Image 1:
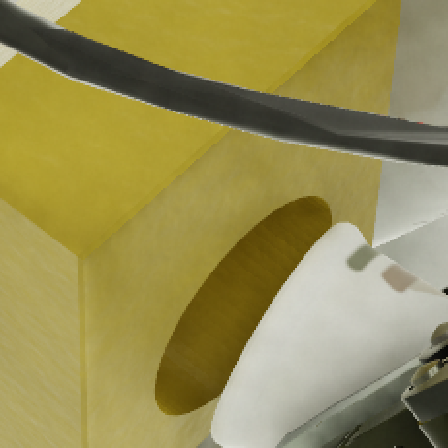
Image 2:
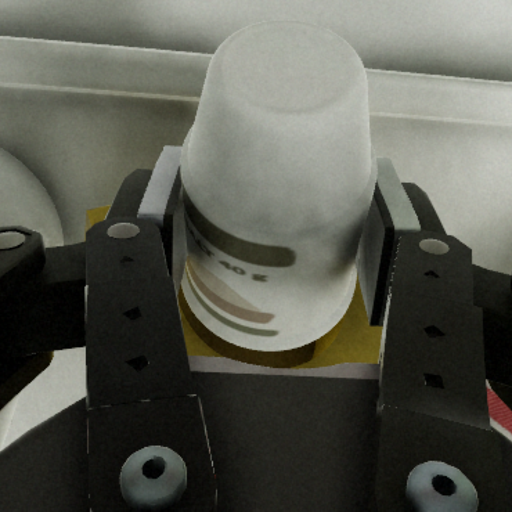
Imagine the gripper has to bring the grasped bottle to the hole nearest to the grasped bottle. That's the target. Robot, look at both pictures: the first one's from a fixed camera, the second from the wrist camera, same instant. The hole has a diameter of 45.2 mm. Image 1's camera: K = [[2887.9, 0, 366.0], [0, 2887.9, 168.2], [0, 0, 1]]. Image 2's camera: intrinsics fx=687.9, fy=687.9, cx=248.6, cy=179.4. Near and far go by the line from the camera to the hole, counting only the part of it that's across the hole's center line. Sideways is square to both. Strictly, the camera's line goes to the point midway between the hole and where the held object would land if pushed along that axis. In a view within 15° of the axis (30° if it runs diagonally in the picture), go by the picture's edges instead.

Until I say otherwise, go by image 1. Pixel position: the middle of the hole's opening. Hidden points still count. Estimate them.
(245, 306)
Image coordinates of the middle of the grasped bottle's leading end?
(278, 329)
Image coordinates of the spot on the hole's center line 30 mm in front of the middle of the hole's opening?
(380, 408)
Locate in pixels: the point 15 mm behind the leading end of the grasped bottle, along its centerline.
(354, 375)
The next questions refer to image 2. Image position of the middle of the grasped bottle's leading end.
(267, 270)
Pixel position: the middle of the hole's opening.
(263, 283)
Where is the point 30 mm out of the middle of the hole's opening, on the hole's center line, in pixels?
(296, 224)
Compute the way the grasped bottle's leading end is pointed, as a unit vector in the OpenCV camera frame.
[-0.03, 0.60, 0.80]
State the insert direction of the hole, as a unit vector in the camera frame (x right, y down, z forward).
[-0.23, 0.56, 0.80]
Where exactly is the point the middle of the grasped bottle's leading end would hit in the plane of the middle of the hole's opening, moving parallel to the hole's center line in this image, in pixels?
(260, 282)
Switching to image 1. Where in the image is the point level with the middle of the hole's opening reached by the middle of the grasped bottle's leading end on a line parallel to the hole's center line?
(247, 305)
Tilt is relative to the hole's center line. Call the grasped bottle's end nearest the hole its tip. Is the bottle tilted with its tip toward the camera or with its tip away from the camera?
It's tilted 10° with its tip toward the camera.
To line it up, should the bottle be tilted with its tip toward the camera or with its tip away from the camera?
Tilt it 10° with its tip away from the camera.
